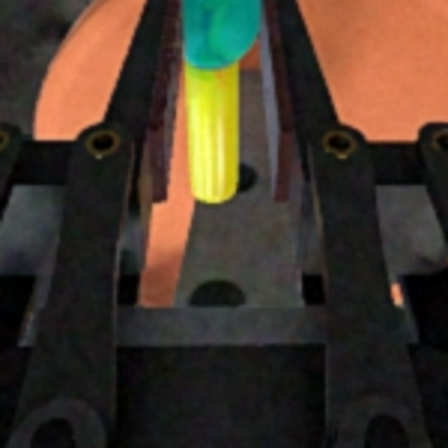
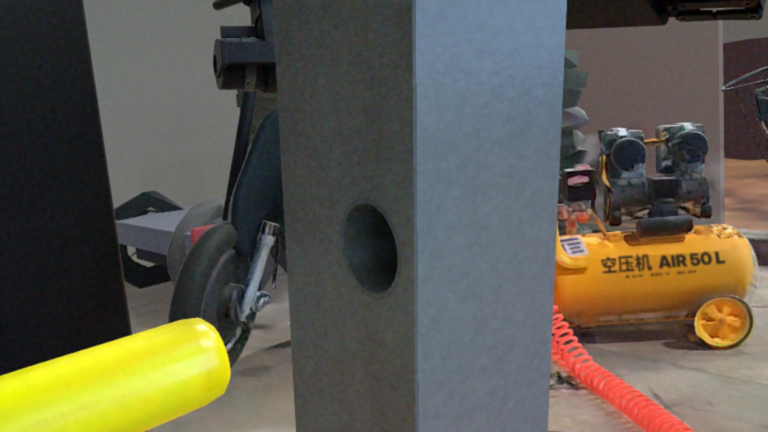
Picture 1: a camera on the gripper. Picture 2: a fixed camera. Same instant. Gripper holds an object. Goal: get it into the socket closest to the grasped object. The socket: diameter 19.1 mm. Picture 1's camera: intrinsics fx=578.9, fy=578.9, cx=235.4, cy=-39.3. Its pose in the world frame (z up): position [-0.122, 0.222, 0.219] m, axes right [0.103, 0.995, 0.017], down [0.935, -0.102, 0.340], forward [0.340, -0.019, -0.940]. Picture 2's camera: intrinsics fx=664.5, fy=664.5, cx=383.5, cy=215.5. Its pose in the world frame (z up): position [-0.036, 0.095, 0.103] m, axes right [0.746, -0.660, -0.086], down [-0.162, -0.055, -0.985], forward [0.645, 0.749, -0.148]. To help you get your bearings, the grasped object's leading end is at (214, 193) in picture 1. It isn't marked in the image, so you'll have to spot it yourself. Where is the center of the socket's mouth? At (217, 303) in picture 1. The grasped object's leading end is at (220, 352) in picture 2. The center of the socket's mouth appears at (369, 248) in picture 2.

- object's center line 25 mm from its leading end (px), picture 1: (212, 127)
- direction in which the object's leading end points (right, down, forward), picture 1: [0.01, 0.96, 0.27]
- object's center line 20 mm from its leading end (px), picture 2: (106, 393)
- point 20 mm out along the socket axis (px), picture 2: (284, 268)
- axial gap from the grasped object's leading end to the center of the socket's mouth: 34.6 mm
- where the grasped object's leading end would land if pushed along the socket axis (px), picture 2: (374, 306)
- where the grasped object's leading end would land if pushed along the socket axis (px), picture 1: (217, 272)

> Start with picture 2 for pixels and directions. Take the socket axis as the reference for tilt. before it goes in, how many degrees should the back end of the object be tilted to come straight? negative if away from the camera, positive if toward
+2°

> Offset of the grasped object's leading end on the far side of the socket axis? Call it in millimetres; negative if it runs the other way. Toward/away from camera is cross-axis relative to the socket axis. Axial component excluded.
3.5

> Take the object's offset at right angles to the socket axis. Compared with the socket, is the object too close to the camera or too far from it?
Too far

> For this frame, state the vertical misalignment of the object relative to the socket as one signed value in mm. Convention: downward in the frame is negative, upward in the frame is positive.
-12.1 mm

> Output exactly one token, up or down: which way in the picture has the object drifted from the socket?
down

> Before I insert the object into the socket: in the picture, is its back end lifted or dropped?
Dropped
